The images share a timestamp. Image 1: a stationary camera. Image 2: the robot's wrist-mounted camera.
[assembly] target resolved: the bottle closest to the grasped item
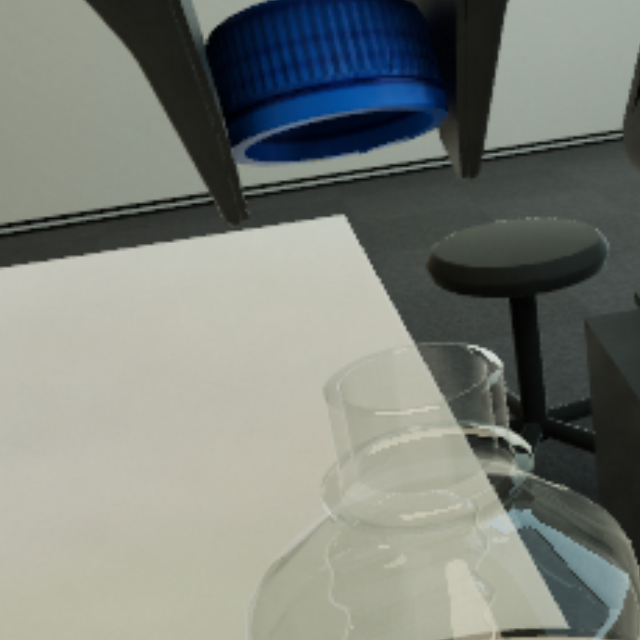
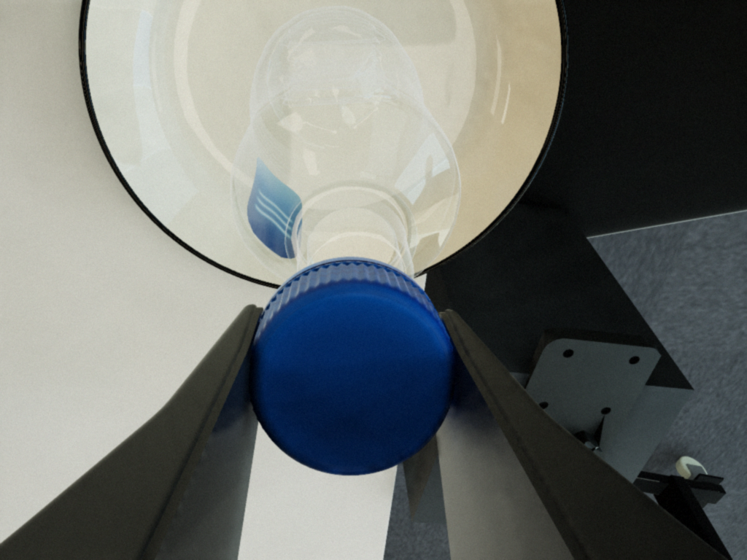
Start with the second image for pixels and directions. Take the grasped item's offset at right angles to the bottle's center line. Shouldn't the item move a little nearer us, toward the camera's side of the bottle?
No
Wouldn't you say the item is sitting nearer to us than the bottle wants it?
Yes
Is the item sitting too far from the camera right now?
No
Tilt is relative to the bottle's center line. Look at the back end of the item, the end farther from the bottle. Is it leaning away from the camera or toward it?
Toward it
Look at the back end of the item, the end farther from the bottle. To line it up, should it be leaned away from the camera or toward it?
Away
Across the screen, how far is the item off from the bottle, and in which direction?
2.5 mm to the left
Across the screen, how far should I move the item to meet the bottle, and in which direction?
2.5 mm to the right
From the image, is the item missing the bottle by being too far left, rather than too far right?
Yes
